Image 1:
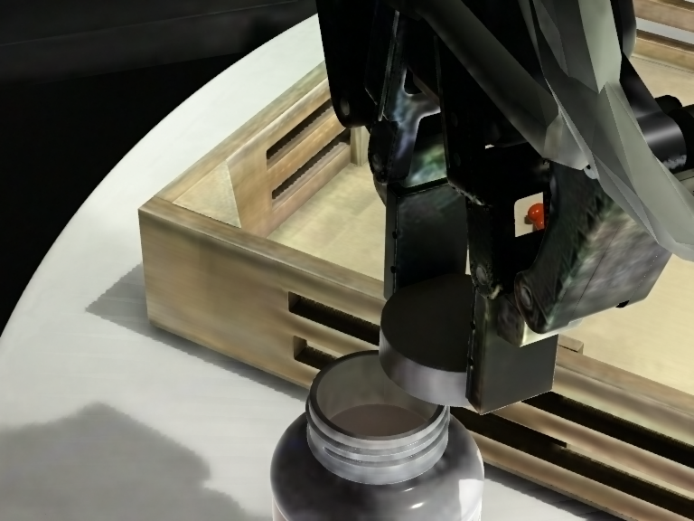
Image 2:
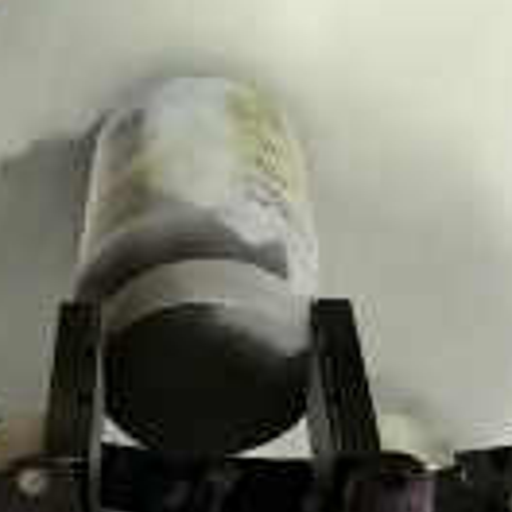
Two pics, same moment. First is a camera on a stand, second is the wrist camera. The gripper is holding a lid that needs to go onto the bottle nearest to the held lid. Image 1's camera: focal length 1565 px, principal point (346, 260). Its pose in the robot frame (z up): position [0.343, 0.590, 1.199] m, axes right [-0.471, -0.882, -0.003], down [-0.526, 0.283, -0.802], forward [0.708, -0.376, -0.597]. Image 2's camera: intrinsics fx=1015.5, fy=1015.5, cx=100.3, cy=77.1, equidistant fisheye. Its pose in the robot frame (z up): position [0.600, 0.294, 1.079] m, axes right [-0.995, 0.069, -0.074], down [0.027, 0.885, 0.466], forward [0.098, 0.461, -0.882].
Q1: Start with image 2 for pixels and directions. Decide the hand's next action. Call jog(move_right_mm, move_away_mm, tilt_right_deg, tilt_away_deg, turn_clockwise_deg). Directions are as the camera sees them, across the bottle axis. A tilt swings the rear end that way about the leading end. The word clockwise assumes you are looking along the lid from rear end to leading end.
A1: jog(-1.5, 22.1, -1, 0, 0)
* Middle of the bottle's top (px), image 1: (377, 393)
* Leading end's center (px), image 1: (456, 354)
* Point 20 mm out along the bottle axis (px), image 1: (378, 332)
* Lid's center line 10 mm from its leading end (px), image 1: (458, 324)
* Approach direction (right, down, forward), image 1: [0.00, 0.80, 0.60]
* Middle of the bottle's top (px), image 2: (198, 405)
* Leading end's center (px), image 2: (206, 342)
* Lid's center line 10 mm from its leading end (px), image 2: (207, 381)
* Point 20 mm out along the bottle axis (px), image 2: (198, 481)
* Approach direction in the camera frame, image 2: [0.07, -0.47, 0.88]
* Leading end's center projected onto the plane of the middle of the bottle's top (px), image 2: (206, 323)
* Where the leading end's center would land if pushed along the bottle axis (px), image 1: (456, 370)
